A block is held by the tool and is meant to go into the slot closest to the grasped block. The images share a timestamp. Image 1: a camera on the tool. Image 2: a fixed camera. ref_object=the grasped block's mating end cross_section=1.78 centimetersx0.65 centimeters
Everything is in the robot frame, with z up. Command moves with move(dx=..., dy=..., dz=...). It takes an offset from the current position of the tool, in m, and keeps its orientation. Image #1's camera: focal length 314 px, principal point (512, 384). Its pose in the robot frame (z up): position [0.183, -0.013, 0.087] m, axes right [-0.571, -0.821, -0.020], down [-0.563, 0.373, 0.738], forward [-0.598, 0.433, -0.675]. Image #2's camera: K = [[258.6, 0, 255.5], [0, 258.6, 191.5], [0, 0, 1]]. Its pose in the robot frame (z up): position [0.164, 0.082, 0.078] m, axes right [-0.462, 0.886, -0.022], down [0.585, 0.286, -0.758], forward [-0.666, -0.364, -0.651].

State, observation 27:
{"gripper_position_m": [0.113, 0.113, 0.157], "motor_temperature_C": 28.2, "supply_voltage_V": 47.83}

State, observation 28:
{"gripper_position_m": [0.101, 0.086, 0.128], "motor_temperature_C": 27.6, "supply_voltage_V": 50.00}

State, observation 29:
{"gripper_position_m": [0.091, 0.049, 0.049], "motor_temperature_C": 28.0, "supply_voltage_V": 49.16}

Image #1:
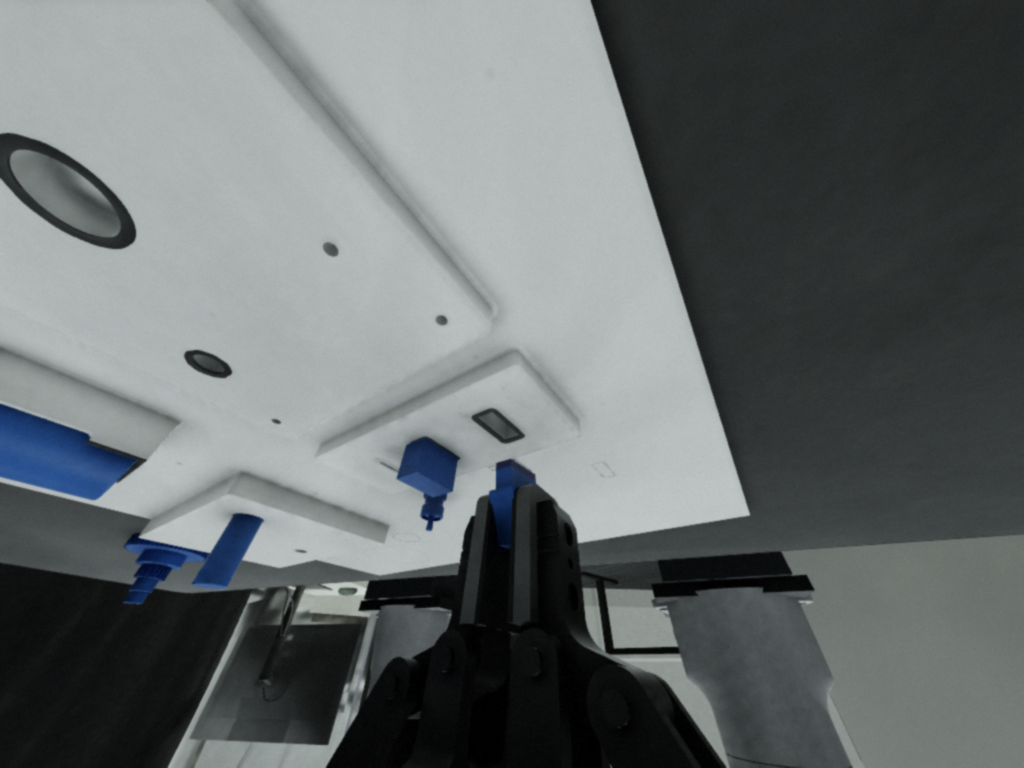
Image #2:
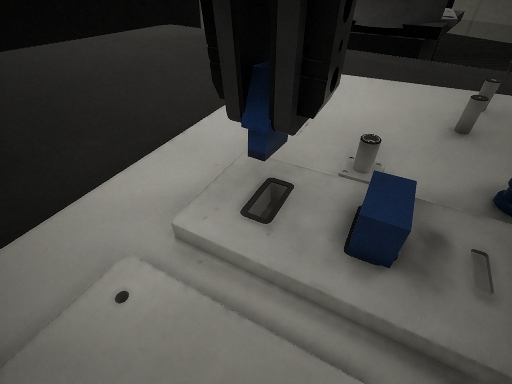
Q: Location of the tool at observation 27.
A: [0.113, 0.113, 0.157]

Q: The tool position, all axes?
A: [0.091, 0.049, 0.049]

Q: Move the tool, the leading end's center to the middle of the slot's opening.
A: move(dx=0.007, dy=0.004, dz=-0.016)
